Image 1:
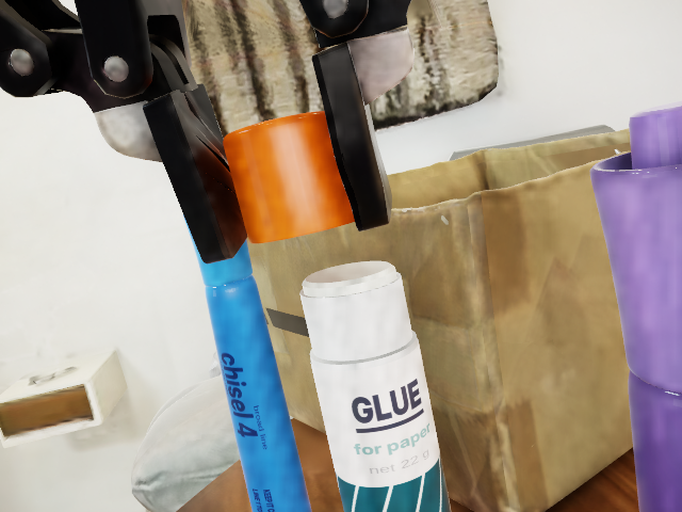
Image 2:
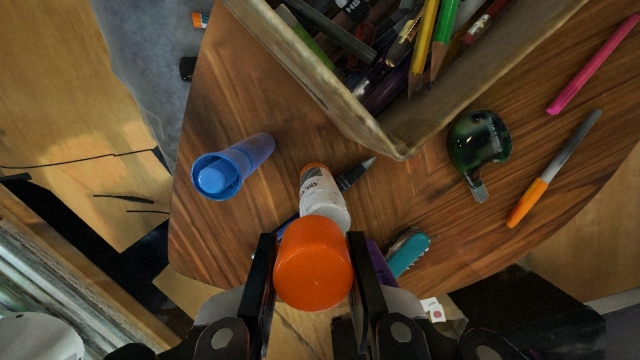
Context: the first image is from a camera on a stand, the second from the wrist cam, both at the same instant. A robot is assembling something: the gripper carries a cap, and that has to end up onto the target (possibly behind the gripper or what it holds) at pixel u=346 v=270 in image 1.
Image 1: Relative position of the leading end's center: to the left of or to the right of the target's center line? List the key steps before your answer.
Leading end at (306, 230), target at (346, 270)
Gap along the axis ≈ 11.7 mm
Pushed straight on, it lands at (316, 277)
Its miss has a component of 30.8 px to the left
Scale that way ≈ 4.17 px/mm
Offset = 30.8 / 4.17 = 7.4 mm
Answer: Left
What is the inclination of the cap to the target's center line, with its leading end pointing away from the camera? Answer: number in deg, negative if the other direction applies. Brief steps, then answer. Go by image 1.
If it were straight, the cap would be seen about 84° from end-on
It's seen about 86° from end-on
Its tail end leans 86 - 84 = 2° further from the camera, so its leading end points nearer to the camera
Answer: -2
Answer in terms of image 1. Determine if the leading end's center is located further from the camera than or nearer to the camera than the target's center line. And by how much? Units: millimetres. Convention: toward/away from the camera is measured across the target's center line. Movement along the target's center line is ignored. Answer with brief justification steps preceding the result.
Image 1: leading end at (306, 230), target at (346, 270)
Image 2: leading end at (313, 243), target at (326, 226)
Let g be the gap along the axis, d the offset away from image 1's camera, and s the offset to the right in image 1
s ≈ -7.4 mm
In image 1 it looks 11.3 mm out along the axis: 0.98 g + 0.19 d = 11.3
In image 2 it looks 5.8 mm out along the axis: 0.45 g - 0.89 d + 0.02 s = 5.8
Solving: g = 11.7 mm, d = -0.8 mm
Answer: Nearer, 0.8 mm
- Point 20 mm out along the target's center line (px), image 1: (330, 189)
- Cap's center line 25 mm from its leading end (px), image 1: (282, 124)
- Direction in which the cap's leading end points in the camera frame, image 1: [0.22, 0.97, 0.13]
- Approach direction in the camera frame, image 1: [0.19, 0.97, 0.16]
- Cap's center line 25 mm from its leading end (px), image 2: (315, 280)
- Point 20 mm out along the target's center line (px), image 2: (332, 248)
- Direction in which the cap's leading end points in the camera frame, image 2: [-0.05, -0.23, 0.97]
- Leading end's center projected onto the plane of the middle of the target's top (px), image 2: (312, 231)
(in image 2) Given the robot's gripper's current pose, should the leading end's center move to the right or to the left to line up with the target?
Right
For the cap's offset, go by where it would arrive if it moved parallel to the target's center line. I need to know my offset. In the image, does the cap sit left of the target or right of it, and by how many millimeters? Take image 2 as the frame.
Left of it, 7.3 mm
